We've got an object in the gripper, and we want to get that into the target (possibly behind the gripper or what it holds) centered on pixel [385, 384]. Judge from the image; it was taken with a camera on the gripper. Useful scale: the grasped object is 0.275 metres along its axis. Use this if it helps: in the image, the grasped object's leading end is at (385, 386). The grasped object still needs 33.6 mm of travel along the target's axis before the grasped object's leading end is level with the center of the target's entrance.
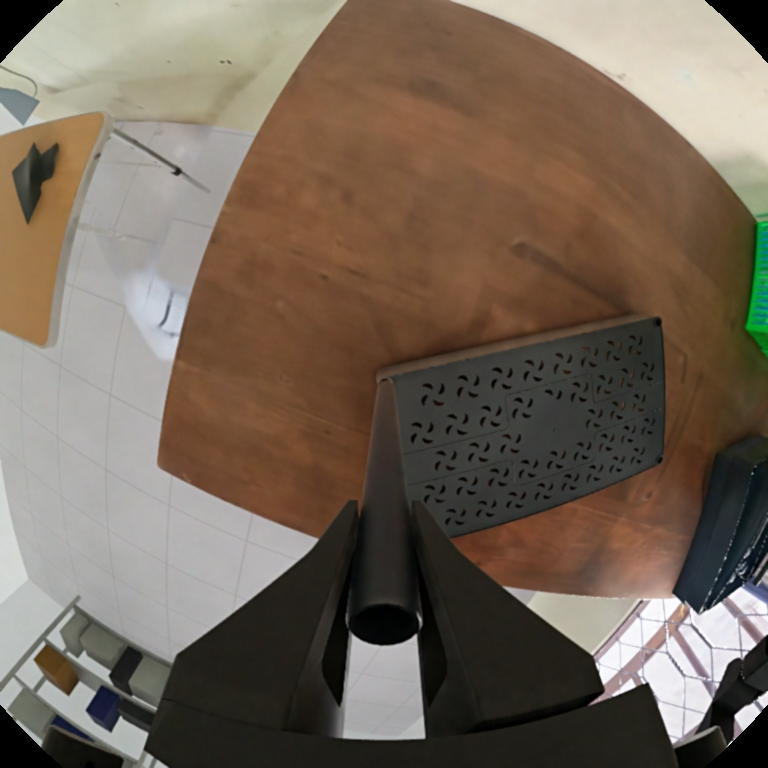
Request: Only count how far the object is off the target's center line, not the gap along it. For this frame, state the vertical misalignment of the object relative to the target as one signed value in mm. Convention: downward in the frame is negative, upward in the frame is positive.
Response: +4 mm

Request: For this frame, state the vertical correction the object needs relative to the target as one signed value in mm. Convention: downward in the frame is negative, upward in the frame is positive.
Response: -4 mm

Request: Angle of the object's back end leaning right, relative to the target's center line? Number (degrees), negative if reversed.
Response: -1.4

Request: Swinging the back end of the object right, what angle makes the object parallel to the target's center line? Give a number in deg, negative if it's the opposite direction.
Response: +1.4

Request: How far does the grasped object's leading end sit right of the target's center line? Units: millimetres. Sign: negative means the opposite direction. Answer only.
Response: 0
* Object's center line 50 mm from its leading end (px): (385, 397)
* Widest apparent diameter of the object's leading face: 13 px
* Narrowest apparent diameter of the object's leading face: 13 px
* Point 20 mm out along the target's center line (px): (385, 388)
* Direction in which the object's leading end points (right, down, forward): [0.01, -0.17, 0.99]
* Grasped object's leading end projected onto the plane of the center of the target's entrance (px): (385, 380)
